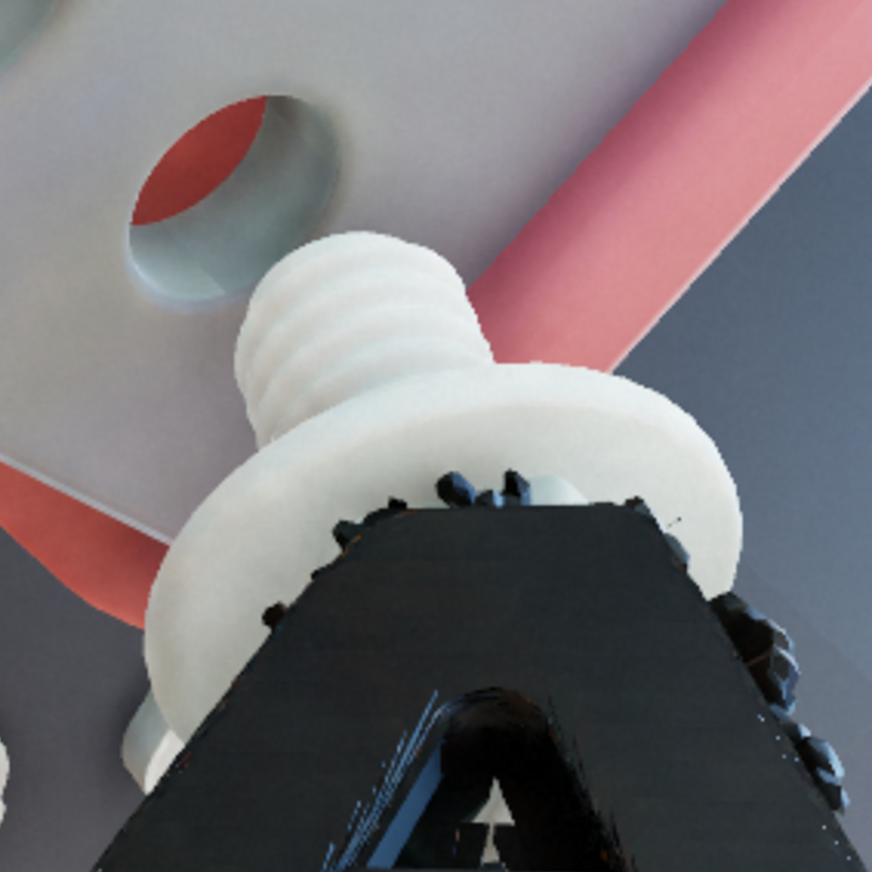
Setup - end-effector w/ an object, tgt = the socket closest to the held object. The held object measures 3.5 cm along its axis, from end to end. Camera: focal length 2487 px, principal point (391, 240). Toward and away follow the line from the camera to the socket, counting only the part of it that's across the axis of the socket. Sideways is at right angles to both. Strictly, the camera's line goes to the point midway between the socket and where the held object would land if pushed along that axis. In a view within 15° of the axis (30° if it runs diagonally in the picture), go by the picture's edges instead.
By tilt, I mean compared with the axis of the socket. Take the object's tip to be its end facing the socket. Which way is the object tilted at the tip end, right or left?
Right

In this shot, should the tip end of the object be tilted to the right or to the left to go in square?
It should be tilted to the left.

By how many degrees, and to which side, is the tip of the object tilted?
17° to the right

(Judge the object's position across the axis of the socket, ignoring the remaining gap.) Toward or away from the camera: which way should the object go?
Toward the camera
